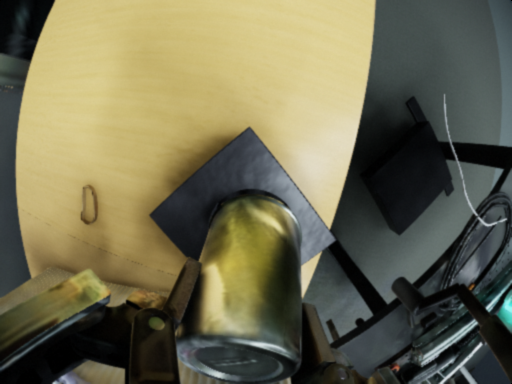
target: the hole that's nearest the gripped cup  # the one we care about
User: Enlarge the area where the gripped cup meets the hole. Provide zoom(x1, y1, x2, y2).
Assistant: zoom(160, 74, 470, 384)
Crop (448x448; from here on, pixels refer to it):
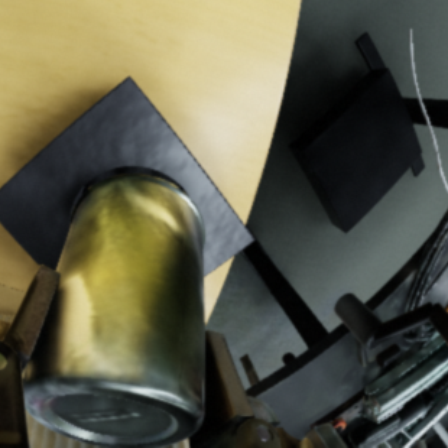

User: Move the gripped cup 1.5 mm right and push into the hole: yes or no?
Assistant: No. That move goes the wrong way. Tilt the gripped cup's back end 4 degrees right and 10 degrees towards the camera, pivoting on its leading end. Shift the gripped cup 1.5 mm left. Then push it straight in.
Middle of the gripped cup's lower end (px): (137, 236)
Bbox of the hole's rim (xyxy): [69, 166, 198, 285]
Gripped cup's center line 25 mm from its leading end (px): (132, 269)
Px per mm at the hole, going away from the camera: 1.8
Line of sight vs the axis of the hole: 23 degrees
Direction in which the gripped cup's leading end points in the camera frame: [0.07, -0.38, 0.92]
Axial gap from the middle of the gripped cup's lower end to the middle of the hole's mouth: 8.0 mm
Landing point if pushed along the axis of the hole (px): (137, 229)
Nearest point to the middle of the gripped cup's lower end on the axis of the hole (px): (133, 236)
